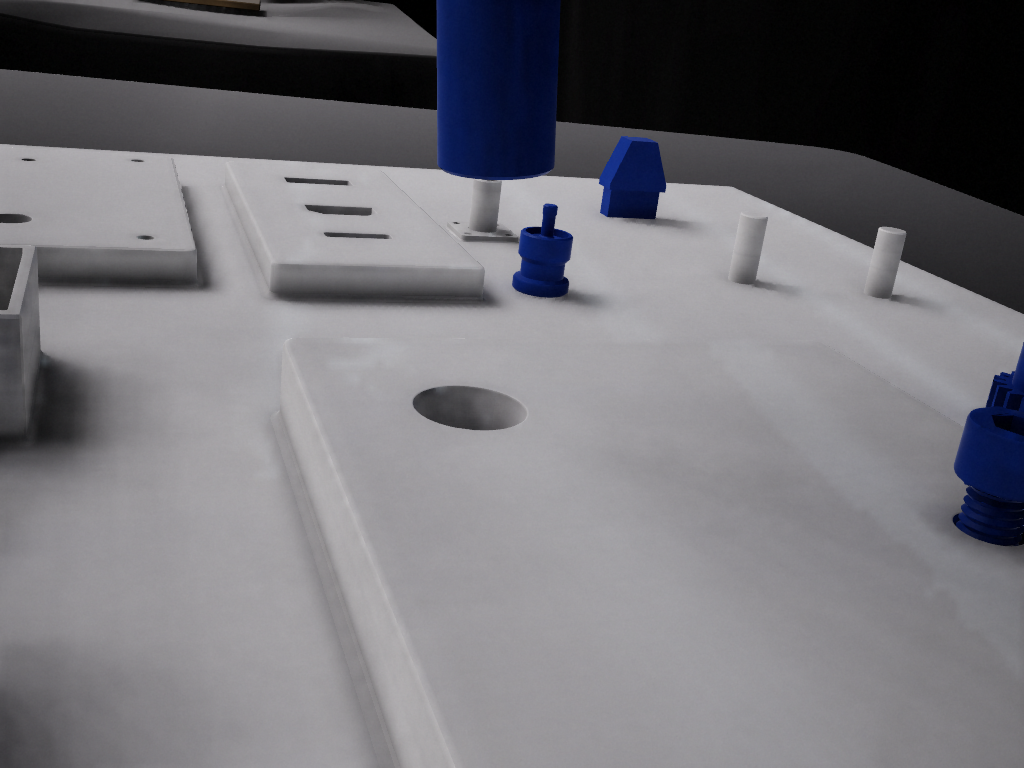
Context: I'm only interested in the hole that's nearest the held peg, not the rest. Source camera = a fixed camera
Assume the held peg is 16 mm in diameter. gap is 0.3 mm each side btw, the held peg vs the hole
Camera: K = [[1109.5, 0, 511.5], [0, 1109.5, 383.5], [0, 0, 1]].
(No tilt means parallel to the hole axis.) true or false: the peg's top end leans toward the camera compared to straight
true
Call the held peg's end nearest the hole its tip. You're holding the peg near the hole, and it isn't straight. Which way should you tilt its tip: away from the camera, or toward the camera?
toward
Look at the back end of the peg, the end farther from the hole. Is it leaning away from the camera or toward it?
Toward it
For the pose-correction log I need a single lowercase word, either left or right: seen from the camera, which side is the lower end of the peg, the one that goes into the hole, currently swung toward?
right
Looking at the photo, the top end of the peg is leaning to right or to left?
left
